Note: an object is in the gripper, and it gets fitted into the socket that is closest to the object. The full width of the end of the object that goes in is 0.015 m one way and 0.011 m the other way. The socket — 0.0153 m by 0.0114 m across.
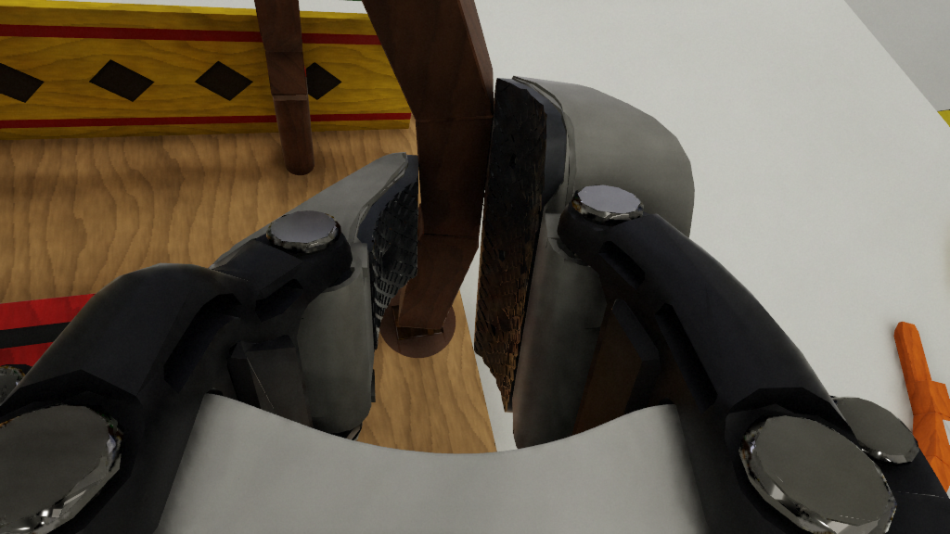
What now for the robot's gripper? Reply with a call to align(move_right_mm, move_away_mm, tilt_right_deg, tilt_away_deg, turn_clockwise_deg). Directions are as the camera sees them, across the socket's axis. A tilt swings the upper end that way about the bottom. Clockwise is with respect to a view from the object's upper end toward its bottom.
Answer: align(-0.1, 0.0, 1, -2, -14)
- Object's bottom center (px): [419, 316]
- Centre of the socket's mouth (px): [417, 319]
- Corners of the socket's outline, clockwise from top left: [392, 307], [436, 301], [442, 332], [398, 338]
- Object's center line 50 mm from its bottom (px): [441, 248]
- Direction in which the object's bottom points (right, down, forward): [-0.22, 0.45, 0.87]
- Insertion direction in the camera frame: [-0.23, 0.42, 0.88]
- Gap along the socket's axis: 0.0034 m
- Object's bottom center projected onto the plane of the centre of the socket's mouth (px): [417, 319]
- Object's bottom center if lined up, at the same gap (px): [418, 316]
